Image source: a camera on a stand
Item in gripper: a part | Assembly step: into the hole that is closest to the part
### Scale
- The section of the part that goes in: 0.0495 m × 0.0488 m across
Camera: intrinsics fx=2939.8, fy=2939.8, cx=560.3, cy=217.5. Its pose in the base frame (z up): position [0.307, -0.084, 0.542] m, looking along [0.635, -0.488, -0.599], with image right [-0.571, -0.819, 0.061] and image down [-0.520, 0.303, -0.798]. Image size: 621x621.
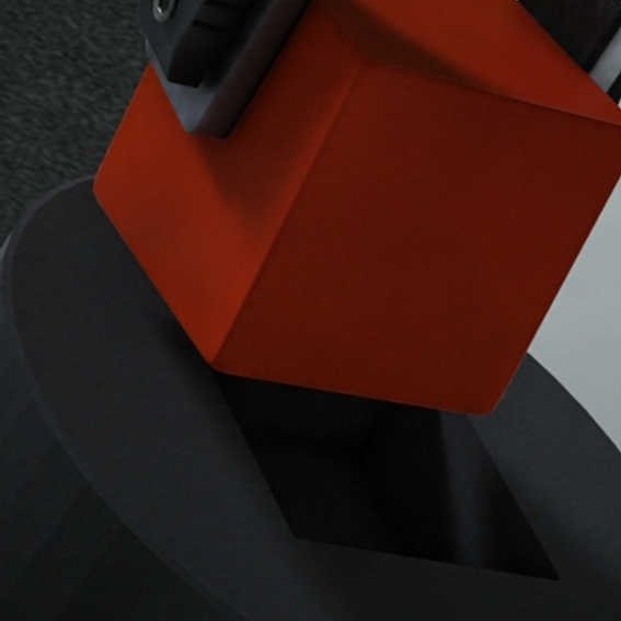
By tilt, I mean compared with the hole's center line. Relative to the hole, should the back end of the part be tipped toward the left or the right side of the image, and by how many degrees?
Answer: Toward the right side, 8.0 degrees

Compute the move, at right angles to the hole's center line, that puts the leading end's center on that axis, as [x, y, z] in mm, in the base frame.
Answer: [-13.4, -13.7, -10.7]

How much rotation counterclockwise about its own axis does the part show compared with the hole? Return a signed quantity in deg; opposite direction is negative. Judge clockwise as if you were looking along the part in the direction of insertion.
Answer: -1.8

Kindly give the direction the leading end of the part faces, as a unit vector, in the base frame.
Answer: [0.03, 0.46, -0.89]

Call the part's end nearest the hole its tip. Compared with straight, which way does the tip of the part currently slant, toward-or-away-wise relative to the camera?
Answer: Toward the camera

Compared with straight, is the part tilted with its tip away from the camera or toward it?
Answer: It's tilted with its tip toward the camera.

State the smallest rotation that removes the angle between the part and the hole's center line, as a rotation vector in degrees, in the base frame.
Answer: [2, -8, -4]
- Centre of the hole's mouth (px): (368, 439)
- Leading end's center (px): (288, 304)
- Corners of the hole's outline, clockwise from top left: (173, 296), (431, 353), (562, 581), (294, 538)
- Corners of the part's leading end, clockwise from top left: (86, 189), (355, 245), (492, 420), (210, 374)
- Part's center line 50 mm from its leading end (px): (436, 15)
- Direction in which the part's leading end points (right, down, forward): [-0.45, 0.83, 0.32]
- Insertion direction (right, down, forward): [-0.56, 0.74, 0.38]
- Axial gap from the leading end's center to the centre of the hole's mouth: 12.6 mm
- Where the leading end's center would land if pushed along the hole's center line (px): (244, 365)
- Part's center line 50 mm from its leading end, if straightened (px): (472, 47)
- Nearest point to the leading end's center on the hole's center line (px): (413, 379)
